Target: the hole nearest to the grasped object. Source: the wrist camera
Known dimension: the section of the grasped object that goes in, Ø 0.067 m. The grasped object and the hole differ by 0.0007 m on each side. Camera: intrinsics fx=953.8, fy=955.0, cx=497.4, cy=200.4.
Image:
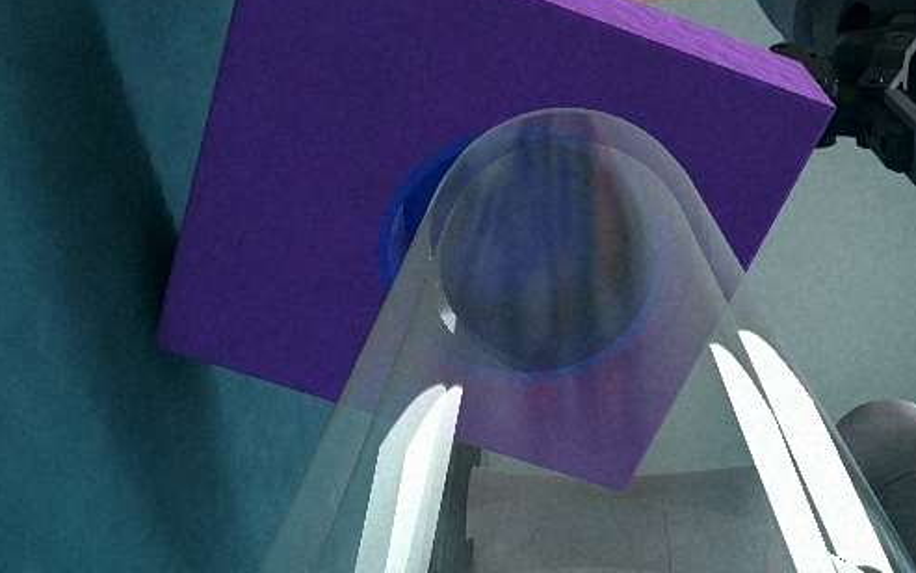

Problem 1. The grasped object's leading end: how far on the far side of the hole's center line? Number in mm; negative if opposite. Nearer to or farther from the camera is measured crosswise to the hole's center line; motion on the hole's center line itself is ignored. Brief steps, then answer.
Leading end at (564, 241), hole at (521, 263)
Gap along the axis ≈ 8.6 mm
Pushed straight in, it lands at (564, 225)
Its miss has a component of 38.0 px towards the camera
Scale that way ≈ 3.47 px/mm
Offset = 38.0 / 3.47 = 11.0 mm
Answer: -11.0
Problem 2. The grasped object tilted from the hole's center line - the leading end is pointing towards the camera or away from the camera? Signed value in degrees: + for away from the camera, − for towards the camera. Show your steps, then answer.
If it were straight, the grasped object would be seen about 28° from end-on
It's seen about 18° from end-on
Its tail end leans 28 - 18 = 10° towards the camera, so its leading end points away from the camera
Answer: 10
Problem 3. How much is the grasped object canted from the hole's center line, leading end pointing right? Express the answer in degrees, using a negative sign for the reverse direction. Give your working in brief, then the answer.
Leading end at (564, 241)
50 mm back along its center line: (568, 320)
If it were straight, that would be at (569, 363)
The difference has a component of 2.0 px left
At about 5.17 px/mm, that's 2.0 / 5.17 = 0.4 mm
Its tail end leans asin(0.4 / 50) = 0° that way
Answer: 0
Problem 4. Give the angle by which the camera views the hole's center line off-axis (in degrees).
30°
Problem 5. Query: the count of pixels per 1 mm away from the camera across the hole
3.4
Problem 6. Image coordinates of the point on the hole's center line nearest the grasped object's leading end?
(520, 280)
